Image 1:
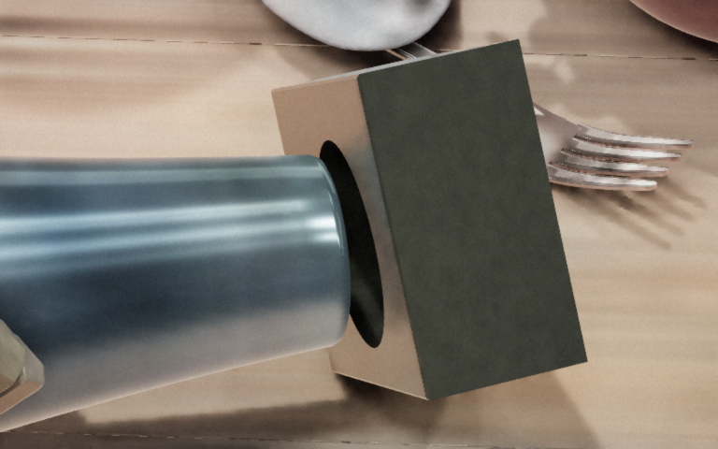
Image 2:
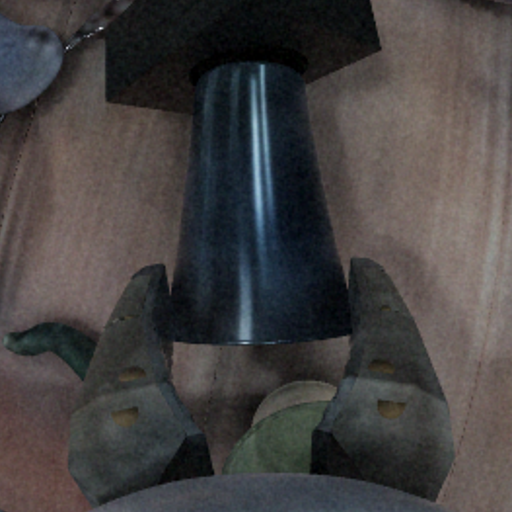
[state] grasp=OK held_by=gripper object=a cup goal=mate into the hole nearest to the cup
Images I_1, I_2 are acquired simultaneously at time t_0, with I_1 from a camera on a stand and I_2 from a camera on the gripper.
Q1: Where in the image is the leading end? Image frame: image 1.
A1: (330, 249)
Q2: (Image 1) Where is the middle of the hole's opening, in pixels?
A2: (350, 244)
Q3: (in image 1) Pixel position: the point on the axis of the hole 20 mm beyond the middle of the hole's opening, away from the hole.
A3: (274, 262)
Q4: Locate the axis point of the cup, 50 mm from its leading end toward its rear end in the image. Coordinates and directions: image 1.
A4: (133, 272)
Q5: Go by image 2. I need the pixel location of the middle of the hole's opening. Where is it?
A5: (248, 72)
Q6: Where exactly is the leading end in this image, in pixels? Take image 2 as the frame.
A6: (250, 83)
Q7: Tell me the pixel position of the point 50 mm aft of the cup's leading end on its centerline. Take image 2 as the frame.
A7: (253, 195)
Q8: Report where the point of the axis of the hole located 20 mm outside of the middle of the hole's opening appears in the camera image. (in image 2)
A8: (253, 115)
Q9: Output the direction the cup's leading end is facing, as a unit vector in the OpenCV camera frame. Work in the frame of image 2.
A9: [-0.05, -0.95, 0.32]
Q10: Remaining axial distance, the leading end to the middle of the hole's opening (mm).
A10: 5 mm
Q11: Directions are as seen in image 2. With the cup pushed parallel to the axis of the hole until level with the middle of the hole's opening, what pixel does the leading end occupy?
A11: (249, 72)
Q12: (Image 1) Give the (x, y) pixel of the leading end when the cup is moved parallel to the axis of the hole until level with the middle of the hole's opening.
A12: (350, 244)
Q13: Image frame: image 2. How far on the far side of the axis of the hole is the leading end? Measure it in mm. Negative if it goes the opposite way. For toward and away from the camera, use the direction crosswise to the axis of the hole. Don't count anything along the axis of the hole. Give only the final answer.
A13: 0
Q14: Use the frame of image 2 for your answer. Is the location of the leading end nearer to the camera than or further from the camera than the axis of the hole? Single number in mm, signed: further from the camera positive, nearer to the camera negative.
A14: 0
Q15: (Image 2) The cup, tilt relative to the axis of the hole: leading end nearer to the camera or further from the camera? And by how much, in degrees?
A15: Further, 3.8 degrees
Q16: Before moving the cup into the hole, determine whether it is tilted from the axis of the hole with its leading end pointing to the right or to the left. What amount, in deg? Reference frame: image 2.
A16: Right, 4.9 degrees
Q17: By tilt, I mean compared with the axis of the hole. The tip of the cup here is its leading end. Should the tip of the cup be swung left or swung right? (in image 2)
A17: It should be swung left.
